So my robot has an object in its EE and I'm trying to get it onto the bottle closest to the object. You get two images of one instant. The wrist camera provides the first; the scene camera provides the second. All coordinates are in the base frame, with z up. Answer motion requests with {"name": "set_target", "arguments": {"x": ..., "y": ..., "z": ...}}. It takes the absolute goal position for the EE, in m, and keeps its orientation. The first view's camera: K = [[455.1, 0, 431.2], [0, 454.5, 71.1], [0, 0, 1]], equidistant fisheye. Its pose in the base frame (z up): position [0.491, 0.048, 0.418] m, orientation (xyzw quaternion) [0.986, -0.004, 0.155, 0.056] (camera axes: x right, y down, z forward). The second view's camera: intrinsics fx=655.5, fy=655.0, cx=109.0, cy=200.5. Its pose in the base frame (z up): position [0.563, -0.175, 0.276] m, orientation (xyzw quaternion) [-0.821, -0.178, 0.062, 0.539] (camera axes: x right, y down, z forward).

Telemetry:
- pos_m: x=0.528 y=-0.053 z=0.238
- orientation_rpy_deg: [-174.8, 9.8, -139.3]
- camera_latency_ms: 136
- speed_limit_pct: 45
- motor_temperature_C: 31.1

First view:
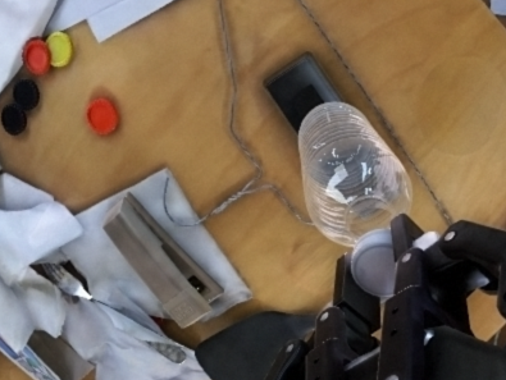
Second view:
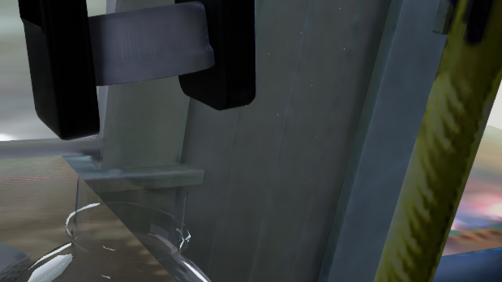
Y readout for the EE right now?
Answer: -0.053 m

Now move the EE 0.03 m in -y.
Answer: {"name": "set_target", "arguments": {"x": 0.528, "y": -0.083, "z": 0.238}}

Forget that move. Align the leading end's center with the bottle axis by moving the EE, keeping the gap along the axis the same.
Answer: {"name": "set_target", "arguments": {"x": 0.528, "y": -0.051, "z": 0.238}}
